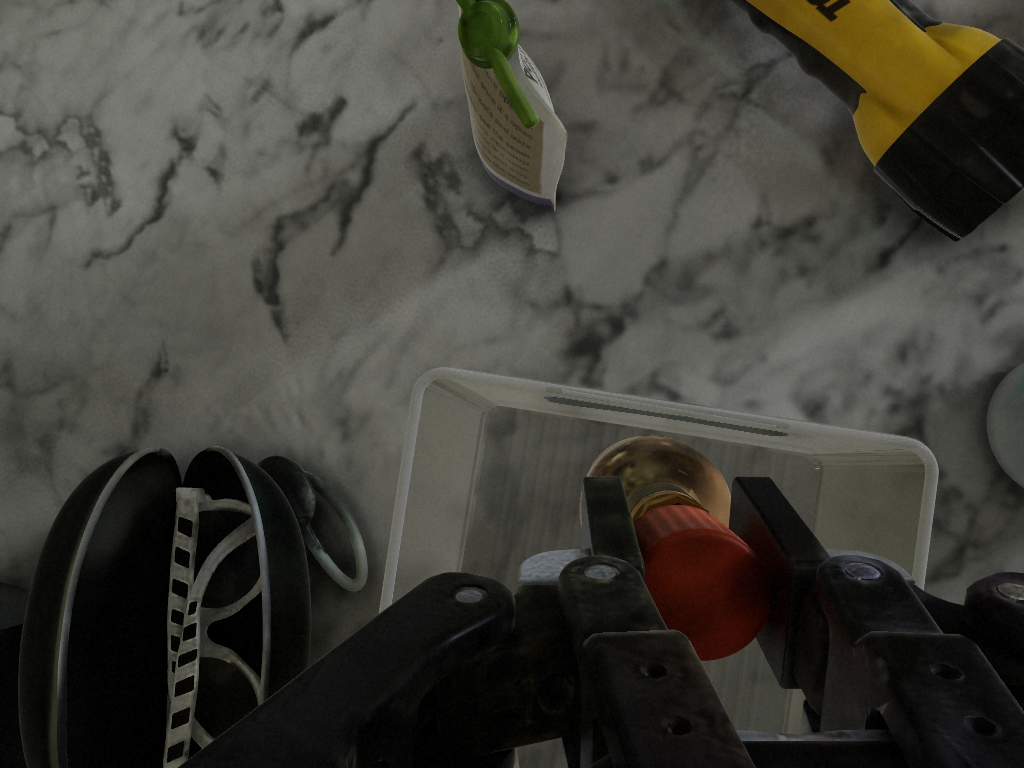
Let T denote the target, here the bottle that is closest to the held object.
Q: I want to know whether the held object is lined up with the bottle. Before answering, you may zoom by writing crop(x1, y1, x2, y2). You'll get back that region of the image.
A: crop(580, 460, 780, 660)
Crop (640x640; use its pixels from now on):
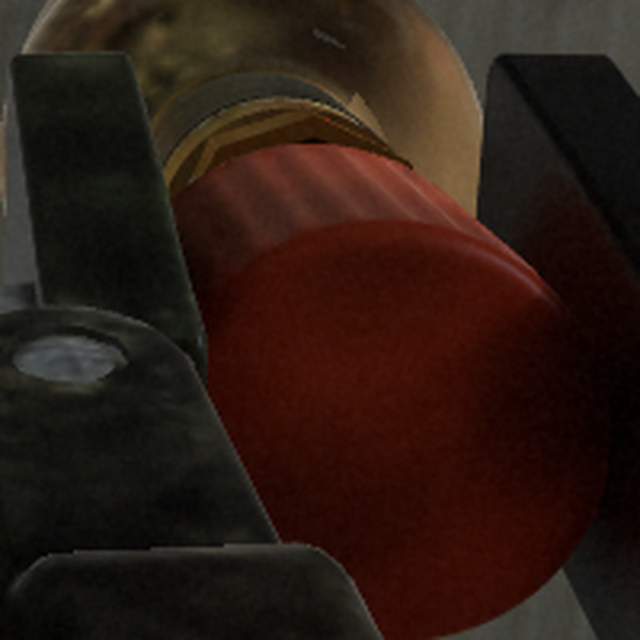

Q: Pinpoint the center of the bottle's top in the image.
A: (307, 252)

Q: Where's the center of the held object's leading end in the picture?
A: (312, 333)

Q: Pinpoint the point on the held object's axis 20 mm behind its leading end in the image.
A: (391, 463)

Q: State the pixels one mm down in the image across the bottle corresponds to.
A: 14.4

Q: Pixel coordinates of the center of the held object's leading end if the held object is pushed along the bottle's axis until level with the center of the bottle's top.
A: (273, 266)

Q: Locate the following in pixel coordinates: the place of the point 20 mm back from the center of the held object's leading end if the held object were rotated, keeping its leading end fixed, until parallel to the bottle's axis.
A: (342, 384)

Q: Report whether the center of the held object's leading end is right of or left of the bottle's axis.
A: left

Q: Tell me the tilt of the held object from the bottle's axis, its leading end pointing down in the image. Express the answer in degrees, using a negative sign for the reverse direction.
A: -12

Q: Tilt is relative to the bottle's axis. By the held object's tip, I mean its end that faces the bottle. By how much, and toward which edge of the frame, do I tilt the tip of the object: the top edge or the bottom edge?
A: 12° toward the bottom edge

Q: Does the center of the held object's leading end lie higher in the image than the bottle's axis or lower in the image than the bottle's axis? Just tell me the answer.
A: lower

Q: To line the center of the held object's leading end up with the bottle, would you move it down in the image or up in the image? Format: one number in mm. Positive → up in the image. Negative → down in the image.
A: 1.0

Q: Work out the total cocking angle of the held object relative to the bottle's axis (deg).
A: 14°
